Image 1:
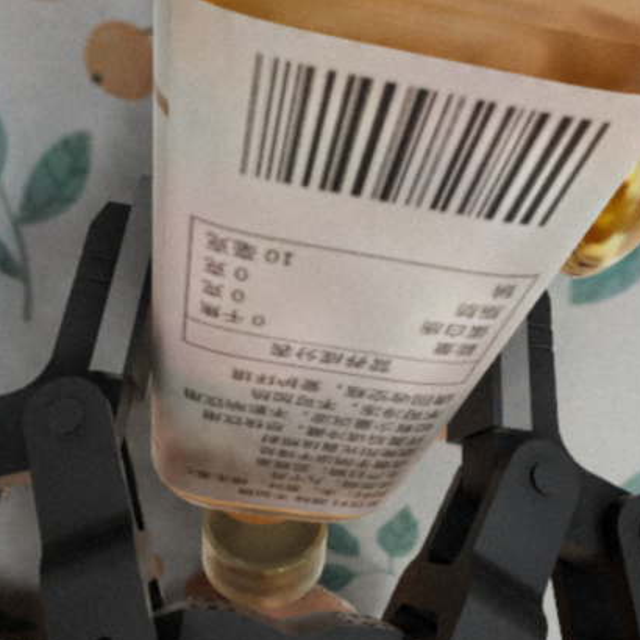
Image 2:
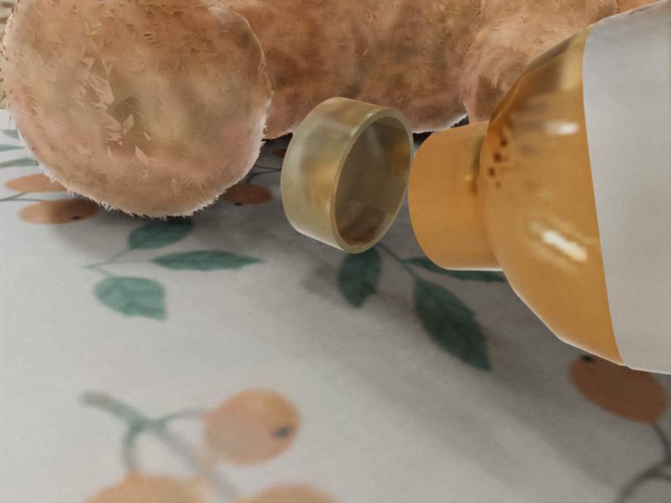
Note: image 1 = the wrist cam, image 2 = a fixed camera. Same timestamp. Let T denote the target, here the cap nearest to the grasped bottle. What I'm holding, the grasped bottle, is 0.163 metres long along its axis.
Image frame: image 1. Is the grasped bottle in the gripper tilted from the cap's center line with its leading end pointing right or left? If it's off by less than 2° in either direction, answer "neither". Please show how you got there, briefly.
Leading end at x=261, y=465
50 mm back along its center line: x=287, y=379
If it were straight, that would be at x=267, y=321
The difference has a component of 21.8 px right
At about 3.86 px/mm, that's 21.8 / 3.86 = 5.6 mm
Its back end leans asin(5.6 / 50) = 6° that way, so its leading end points left
So: Left
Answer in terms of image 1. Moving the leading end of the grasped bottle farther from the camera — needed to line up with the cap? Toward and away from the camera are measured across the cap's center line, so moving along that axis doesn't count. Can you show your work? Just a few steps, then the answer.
Image 1: leading end at x=261, y=465, cap at x=265, y=515
Image 2: leading end at x=452, y=200, cap at x=375, y=183
Let g be the gap along the axis, d the offset away from image 1's camera, and s the offset to the right in image 1
s ≈ -2.2 mm
In image 1 it looks 14.1 mm out along the axis: 0.69 g + 0.72 d + 0.01 s = 14.1
In image 2 it looks -2.0 mm across the axis (down is positive): 0.92 d + 0.4 s = -2.0
Solving: g = 21.7 mm, d = -1.2 mm
So: Yes
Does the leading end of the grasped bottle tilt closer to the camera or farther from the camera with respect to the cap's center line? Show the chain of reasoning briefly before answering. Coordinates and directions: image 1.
If it were straight, the grasped bottle would be seen about 48° from end-on
It's seen about 25° from end-on
Its back end leans 48 - 25 = 23° closer to the camera, so its leading end points farther from the camera
So: Farther
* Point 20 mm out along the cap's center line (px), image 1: x=268, y=466
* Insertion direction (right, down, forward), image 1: [-0.06, 0.92, 0.40]
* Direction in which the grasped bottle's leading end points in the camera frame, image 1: [-0.18, 0.67, 0.72]
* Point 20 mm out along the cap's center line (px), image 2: x=441, y=205
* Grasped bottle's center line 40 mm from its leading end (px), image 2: x=623, y=183
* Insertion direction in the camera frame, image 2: [-0.79, -0.33, 0.51]
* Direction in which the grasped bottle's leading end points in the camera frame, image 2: [-0.68, 0.01, 0.73]
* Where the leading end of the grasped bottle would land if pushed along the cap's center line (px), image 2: x=380, y=177
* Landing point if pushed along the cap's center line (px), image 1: x=258, y=518
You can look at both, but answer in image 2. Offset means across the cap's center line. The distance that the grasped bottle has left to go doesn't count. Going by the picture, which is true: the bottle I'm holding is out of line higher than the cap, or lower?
higher
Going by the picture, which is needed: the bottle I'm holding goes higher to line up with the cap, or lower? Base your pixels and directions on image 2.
lower
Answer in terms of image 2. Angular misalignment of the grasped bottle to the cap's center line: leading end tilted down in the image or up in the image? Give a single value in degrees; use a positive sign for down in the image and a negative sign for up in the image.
19
